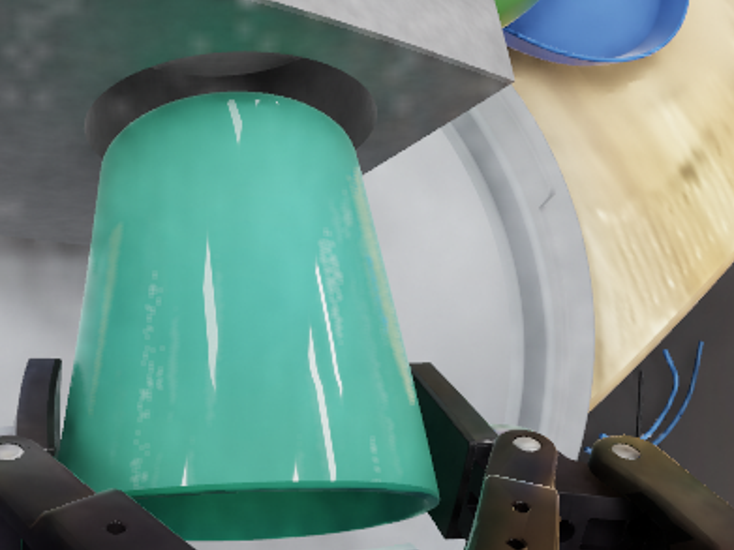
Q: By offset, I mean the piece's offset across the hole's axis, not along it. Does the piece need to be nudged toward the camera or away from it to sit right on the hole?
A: Toward it
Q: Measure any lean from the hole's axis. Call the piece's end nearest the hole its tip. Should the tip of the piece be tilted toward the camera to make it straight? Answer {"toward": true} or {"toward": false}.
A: {"toward": true}
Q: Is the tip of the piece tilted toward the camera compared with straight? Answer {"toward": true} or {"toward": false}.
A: {"toward": false}
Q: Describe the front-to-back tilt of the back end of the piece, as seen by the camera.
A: Leaning toward the camera
